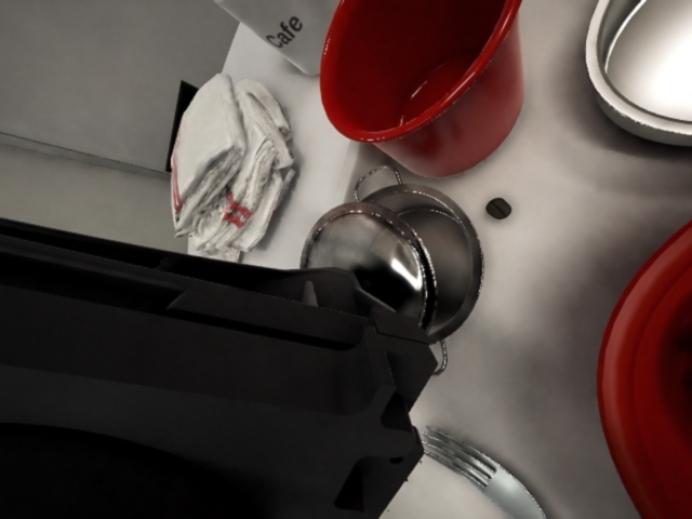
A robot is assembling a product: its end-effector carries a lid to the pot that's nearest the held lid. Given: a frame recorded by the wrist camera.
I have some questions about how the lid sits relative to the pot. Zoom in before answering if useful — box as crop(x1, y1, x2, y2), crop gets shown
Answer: crop(180, 120, 570, 510)
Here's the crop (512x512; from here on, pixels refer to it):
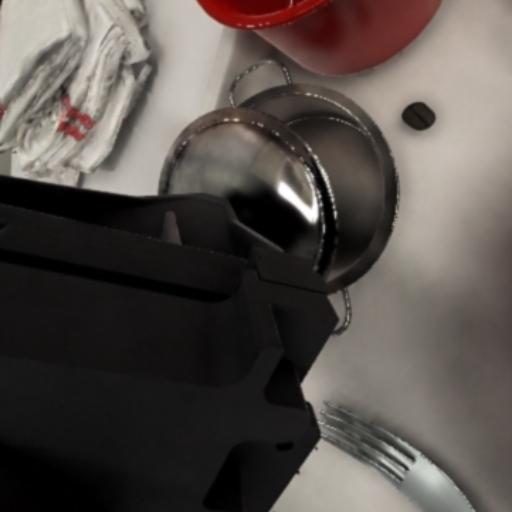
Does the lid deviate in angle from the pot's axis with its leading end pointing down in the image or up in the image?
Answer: Up
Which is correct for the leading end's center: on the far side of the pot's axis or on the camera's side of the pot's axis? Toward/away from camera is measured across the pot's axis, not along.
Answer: Far side
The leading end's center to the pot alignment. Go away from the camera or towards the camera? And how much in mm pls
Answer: Towards, 16.7 mm
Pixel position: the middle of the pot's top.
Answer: [278, 191]
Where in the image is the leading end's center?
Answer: [231, 215]
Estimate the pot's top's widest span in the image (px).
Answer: 216 px
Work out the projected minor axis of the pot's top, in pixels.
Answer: 198 px
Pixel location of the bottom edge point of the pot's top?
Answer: [287, 300]
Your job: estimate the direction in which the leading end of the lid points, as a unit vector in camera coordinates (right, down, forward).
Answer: [0.60, -0.10, 0.79]
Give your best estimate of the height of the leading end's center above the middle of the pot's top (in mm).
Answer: 15.3 mm
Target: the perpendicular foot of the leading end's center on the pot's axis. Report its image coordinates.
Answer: [261, 191]
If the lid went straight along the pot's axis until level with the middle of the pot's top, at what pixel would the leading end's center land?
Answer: [249, 213]
